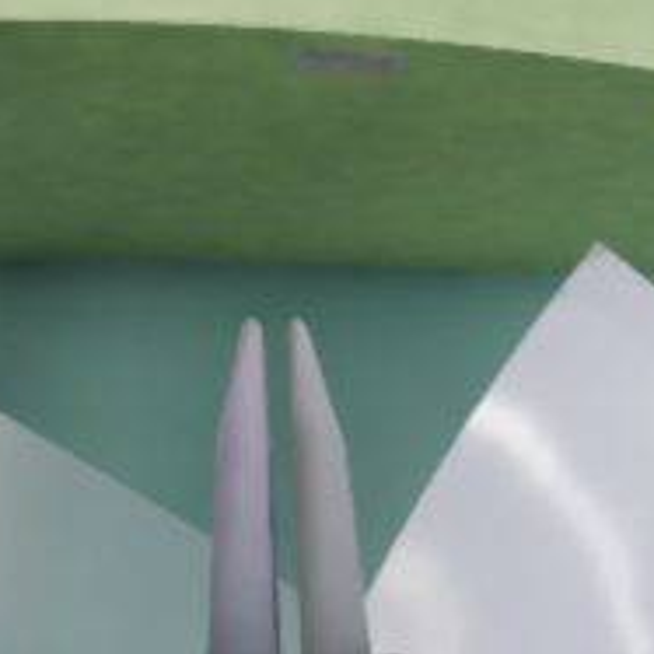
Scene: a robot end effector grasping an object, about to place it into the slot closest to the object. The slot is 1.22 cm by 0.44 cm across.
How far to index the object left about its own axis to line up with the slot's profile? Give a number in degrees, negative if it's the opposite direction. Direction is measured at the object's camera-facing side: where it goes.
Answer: -23

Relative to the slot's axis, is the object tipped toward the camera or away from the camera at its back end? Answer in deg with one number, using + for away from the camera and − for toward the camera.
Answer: -2

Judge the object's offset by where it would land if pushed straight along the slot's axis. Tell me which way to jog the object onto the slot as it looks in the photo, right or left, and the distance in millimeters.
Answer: Right, 11.0 millimeters

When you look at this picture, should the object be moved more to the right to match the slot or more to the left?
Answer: right

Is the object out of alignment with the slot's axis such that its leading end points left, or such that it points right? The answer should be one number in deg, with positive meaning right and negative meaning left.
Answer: -1
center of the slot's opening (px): (349, 61)
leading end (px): (273, 315)
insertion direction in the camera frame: [-0.03, -0.99, 0.14]
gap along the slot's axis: 33.7 mm
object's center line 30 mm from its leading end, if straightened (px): (283, 575)
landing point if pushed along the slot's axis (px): (262, 58)
